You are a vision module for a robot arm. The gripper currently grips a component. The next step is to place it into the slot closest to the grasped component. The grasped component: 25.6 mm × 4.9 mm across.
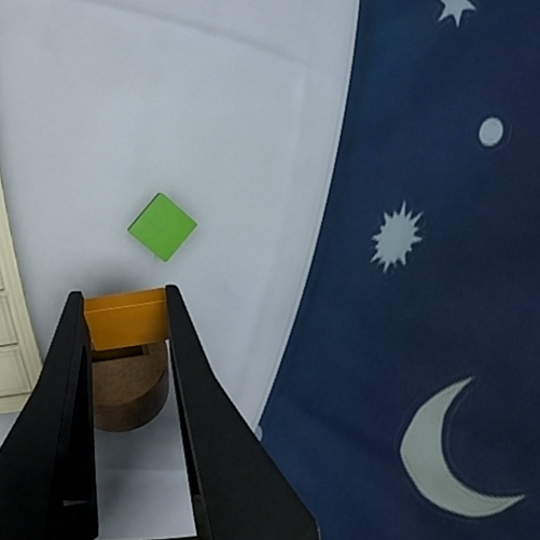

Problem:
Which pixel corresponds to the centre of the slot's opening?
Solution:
[110, 354]

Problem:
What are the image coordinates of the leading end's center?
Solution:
[131, 339]

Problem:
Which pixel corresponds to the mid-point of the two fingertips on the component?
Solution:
[124, 295]

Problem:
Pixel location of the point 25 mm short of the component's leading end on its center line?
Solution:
[124, 300]

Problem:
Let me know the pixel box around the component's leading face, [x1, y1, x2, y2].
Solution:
[94, 327, 170, 351]

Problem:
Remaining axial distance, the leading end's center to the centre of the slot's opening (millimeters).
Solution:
26.8 mm

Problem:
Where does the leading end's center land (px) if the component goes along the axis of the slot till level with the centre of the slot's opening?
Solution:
[137, 376]

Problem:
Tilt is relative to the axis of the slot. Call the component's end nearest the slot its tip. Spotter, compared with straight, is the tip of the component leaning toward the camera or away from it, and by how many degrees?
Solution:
Away from the camera, 5.6°

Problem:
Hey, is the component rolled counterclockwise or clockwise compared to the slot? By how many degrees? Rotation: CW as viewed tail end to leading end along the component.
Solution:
Clockwise, 1.2°

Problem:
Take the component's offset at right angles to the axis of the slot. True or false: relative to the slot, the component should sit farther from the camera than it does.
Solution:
True

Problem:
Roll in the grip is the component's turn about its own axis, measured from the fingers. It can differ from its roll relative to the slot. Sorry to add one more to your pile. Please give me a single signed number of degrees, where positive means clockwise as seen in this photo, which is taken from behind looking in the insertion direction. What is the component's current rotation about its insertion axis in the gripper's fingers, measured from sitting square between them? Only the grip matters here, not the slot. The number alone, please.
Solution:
-5.4
